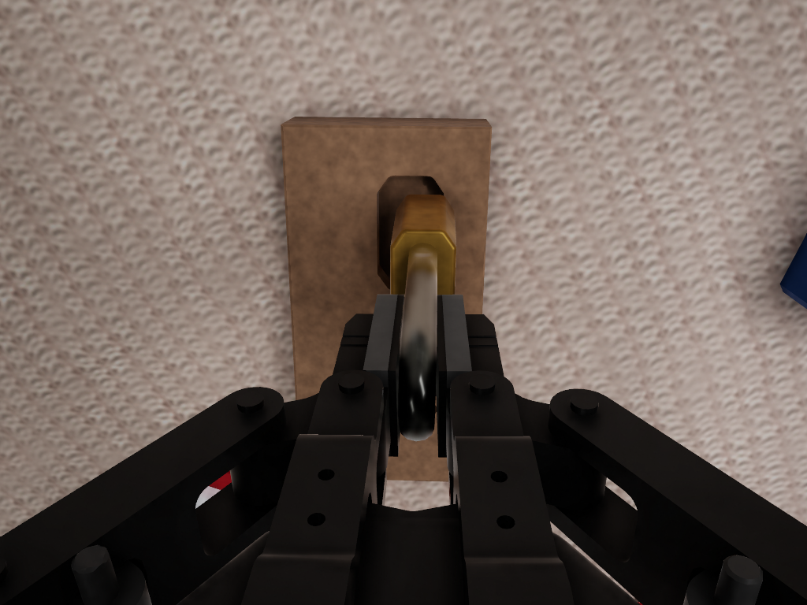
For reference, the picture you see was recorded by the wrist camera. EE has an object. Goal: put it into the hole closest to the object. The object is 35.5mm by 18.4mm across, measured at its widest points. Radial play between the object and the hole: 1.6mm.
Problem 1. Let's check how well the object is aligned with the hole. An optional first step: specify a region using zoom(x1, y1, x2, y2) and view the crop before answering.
zoom(220, 10, 650, 440)
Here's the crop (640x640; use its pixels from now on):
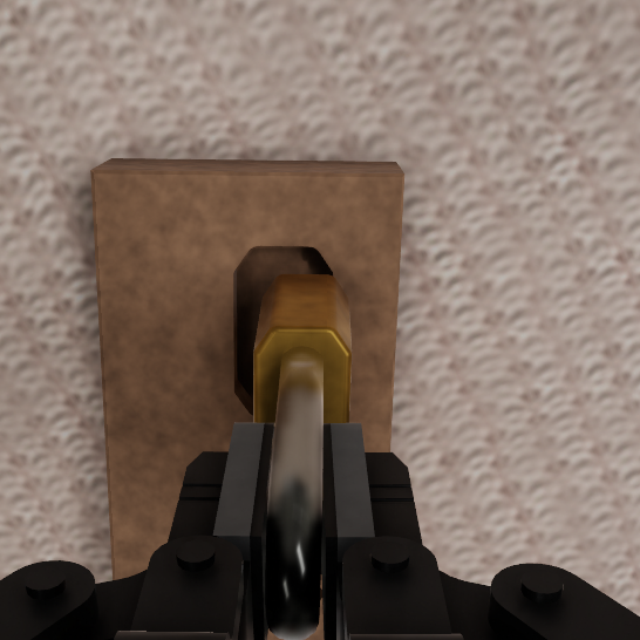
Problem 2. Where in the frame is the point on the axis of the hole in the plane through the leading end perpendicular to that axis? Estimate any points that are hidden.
(282, 337)
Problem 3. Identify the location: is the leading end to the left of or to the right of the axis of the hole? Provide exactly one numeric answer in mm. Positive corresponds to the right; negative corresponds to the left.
5.0
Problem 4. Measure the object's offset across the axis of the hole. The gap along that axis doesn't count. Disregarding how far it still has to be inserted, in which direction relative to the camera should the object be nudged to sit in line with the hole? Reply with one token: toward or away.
toward
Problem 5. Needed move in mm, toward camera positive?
2.7 mm
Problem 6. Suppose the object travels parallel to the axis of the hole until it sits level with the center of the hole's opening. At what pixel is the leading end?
(304, 347)
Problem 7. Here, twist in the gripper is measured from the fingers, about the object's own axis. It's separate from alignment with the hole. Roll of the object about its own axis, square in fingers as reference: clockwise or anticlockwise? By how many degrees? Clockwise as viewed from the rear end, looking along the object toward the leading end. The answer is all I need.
1.3° clockwise
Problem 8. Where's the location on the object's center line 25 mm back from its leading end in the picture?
(302, 400)
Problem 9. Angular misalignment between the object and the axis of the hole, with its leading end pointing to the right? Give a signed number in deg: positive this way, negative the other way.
0.2
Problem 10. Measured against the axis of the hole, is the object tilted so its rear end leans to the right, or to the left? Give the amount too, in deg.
0.2° left
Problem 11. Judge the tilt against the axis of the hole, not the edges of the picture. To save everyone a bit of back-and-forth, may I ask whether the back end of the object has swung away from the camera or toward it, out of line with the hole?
Away
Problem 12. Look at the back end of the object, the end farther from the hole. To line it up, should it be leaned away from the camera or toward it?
Toward it
